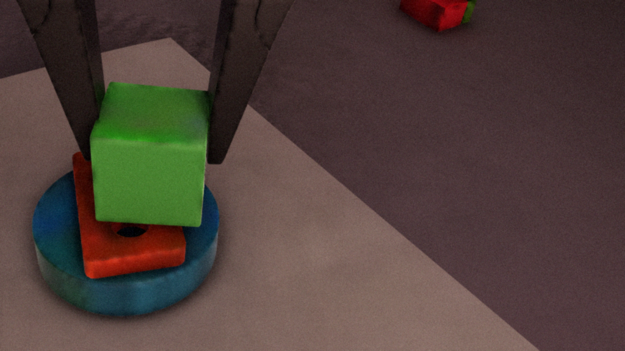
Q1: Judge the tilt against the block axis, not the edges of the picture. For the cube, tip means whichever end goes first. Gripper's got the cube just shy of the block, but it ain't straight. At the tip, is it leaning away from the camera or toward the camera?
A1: Toward

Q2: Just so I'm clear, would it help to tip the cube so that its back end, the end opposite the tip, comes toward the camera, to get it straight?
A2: Yes

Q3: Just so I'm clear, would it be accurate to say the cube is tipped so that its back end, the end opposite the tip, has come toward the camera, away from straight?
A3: No

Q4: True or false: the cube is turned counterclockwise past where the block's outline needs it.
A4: False

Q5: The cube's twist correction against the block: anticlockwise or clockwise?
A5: The twist correction is anticlockwise.

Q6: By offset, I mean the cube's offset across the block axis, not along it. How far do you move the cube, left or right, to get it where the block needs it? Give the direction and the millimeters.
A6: 7.7 mm left

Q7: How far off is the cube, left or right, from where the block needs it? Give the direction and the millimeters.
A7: 7.7 mm right

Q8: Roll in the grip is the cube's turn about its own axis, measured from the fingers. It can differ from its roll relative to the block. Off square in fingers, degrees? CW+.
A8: +5°

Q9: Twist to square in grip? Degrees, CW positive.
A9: -5°

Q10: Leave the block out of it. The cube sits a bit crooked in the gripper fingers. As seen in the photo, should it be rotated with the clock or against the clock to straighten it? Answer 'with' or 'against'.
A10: against
